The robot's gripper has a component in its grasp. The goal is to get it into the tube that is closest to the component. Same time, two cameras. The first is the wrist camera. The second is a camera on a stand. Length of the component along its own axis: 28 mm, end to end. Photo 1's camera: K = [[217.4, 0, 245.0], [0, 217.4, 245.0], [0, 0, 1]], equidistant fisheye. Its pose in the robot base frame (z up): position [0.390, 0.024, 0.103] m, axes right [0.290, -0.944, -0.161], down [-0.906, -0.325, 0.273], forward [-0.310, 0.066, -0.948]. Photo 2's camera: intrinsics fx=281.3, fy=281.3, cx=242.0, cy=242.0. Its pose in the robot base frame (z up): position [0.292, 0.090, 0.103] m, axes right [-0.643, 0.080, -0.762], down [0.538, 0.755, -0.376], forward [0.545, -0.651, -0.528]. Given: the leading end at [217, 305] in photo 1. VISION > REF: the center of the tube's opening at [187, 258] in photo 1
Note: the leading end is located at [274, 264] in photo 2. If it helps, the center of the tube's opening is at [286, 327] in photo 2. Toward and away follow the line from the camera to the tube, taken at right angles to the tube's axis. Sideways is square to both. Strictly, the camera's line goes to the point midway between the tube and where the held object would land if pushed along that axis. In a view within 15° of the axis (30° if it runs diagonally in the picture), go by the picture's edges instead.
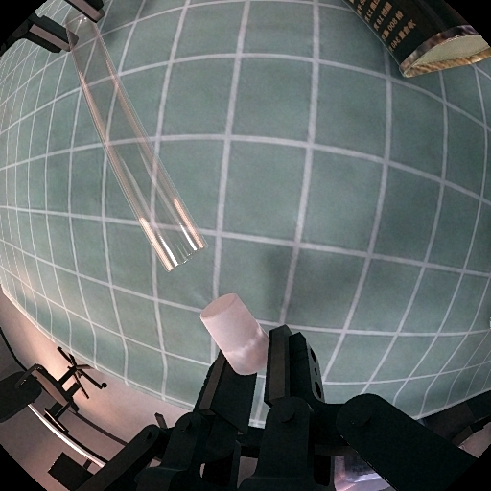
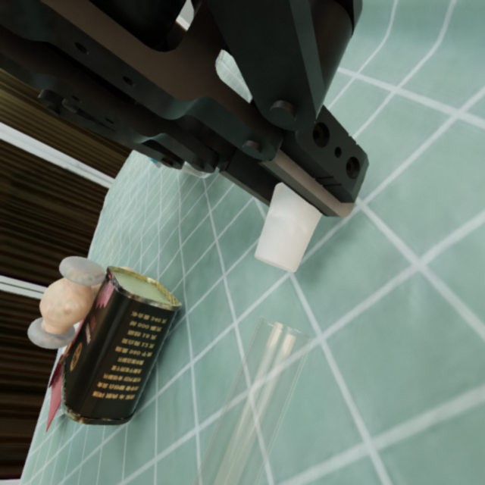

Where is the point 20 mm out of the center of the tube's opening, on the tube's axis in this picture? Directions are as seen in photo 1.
[213, 299]
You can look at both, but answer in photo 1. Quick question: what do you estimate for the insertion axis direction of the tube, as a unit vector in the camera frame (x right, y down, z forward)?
[-0.49, -0.86, -0.16]
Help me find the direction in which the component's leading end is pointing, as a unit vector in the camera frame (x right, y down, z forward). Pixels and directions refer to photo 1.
[-0.50, -0.86, -0.15]
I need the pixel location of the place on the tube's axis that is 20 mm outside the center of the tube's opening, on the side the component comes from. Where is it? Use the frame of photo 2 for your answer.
[306, 274]
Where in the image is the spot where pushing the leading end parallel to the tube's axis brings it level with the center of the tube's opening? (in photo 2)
[254, 314]
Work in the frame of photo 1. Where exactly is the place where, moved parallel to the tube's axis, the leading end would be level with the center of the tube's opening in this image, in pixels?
[189, 261]
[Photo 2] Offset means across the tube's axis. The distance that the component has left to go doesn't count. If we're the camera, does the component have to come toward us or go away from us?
away from us
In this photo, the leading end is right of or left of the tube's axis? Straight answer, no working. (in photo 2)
Left
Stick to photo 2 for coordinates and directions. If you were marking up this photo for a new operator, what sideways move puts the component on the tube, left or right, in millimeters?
Right, 12 mm
